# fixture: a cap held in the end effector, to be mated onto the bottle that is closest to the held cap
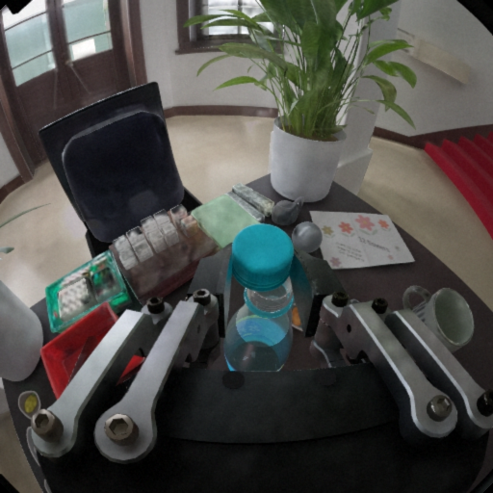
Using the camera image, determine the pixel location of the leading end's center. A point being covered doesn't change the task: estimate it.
(260, 264)
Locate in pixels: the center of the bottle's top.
(271, 281)
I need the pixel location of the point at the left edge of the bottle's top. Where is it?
(249, 277)
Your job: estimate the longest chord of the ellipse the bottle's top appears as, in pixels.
45
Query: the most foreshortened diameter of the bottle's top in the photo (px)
38
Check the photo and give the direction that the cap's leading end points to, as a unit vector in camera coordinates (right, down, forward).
[-0.02, 0.59, 0.81]
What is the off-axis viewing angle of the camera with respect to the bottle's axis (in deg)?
32
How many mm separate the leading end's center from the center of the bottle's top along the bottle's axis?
5.2 mm
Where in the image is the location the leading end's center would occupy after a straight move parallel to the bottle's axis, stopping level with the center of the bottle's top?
(260, 270)
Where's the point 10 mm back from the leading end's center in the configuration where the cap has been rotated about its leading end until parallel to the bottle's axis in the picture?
(262, 253)
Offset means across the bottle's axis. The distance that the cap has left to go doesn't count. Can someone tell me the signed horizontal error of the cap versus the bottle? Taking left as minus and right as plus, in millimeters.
-7.3 mm
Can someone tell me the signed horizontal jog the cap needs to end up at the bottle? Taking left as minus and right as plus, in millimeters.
+7.3 mm
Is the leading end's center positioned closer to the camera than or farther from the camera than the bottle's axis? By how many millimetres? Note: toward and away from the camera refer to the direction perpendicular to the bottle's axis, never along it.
5.9 mm farther
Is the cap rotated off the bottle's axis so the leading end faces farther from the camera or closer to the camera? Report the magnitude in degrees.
3 deg farther
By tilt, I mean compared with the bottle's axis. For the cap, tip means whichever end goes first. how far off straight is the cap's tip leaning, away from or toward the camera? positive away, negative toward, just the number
+3°
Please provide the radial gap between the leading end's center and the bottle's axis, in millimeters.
9.4
